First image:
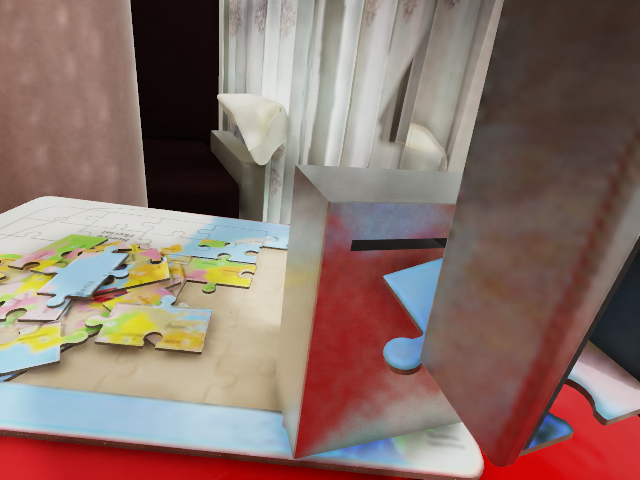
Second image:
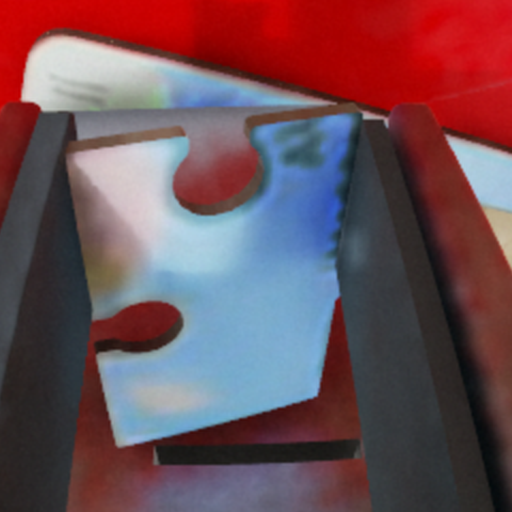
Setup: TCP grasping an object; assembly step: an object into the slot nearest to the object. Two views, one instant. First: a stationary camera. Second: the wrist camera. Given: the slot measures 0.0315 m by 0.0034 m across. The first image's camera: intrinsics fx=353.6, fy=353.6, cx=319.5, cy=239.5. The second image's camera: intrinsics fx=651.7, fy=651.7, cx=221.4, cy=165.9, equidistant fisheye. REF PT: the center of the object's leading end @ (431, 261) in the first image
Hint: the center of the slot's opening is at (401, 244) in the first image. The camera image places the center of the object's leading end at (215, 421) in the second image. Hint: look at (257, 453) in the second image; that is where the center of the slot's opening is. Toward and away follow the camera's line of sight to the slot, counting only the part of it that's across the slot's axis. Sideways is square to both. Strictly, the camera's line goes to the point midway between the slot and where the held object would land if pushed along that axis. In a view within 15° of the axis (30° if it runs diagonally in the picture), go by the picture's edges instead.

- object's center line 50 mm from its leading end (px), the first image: (584, 430)
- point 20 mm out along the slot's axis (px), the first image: (441, 281)
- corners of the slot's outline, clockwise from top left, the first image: (352, 240), (447, 237), (444, 248), (350, 251)
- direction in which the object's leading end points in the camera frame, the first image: [-0.23, -0.49, 0.84]
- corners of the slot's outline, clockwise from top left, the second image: (154, 444), (359, 438), (362, 458), (153, 464)
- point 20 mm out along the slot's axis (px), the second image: (260, 388)
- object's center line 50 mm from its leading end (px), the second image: (226, 125)
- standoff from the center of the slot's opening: 7.4 mm
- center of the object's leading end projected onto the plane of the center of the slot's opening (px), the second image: (217, 443)
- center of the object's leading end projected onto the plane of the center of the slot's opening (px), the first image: (417, 249)
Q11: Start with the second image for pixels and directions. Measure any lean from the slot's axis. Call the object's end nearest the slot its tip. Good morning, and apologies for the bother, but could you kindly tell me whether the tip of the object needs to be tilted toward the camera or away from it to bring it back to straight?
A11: Away
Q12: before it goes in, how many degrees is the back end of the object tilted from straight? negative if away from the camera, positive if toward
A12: -4°
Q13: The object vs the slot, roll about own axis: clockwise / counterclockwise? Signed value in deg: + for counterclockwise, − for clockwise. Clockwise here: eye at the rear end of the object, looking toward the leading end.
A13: 16
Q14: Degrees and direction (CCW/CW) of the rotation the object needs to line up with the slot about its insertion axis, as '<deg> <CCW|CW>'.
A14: 16 CW
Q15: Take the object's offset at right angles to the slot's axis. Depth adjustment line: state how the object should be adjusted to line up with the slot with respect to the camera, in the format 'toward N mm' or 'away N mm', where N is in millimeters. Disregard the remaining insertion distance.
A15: toward 2.0 mm
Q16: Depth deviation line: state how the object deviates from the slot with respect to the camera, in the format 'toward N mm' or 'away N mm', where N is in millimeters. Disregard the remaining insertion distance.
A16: away 2.0 mm
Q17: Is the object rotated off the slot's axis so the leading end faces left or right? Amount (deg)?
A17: left, 3°
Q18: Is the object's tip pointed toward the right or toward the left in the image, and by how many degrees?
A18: Toward the left, 3°
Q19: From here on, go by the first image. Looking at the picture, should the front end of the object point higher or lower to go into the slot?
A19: lower
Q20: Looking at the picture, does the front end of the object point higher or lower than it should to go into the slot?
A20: higher
